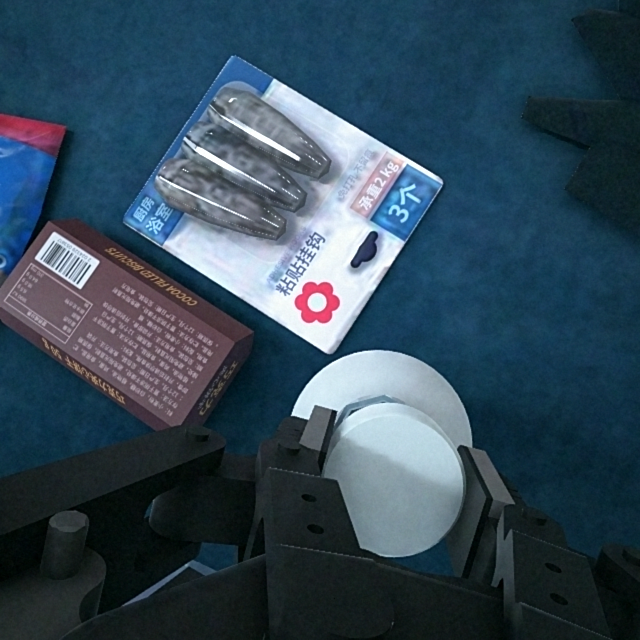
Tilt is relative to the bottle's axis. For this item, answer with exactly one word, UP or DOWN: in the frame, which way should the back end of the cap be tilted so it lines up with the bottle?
UP
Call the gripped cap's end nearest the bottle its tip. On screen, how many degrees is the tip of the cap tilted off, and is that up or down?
9°, up
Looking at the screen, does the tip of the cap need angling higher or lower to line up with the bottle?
Lower
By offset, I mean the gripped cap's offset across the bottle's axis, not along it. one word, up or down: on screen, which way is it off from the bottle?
down
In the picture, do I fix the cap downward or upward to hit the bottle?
Fix it upward in the picture.
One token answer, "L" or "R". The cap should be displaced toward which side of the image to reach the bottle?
L
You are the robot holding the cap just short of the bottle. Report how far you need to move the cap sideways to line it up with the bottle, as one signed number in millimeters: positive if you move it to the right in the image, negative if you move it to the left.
-2.7 mm
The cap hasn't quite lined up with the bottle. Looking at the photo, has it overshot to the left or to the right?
It has overshot to the right.
